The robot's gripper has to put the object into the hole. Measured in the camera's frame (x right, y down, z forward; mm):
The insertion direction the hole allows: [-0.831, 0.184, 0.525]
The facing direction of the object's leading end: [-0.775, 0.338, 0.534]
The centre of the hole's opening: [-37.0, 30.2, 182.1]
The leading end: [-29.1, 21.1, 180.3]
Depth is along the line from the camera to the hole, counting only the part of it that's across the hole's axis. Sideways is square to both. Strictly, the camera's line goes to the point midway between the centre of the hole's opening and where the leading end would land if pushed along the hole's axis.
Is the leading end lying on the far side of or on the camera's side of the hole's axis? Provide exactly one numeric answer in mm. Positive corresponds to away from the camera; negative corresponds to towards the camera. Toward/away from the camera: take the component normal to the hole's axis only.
3
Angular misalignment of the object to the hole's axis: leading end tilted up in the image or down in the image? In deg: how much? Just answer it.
9° down
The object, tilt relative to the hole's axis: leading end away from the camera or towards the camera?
away
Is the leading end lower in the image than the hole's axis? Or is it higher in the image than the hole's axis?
higher
